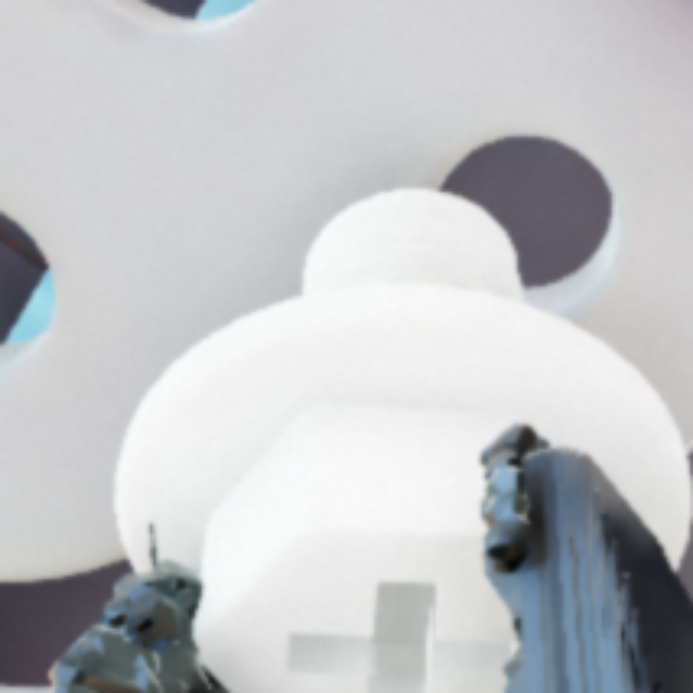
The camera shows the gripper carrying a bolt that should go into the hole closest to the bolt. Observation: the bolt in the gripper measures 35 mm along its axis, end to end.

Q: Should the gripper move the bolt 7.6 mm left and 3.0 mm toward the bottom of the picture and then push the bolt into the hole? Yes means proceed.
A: No. That move goes the wrong way. Swing the bolt's rear end 22° toward the top of the picture, pivoting on its leading end. Move the bolt 7.6 mm right and 3.0 mm toward the bottom of the picture. Then slide it straight in.
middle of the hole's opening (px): [524, 230]
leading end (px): [416, 256]
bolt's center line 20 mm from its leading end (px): [411, 456]
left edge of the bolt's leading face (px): [319, 258]
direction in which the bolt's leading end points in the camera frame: [-0.03, -0.68, 0.74]
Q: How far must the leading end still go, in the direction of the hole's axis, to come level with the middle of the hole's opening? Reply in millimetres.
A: Unclear from nearly end-on: about 6 to 20 mm. A side view would settle it.
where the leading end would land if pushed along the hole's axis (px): [431, 195]
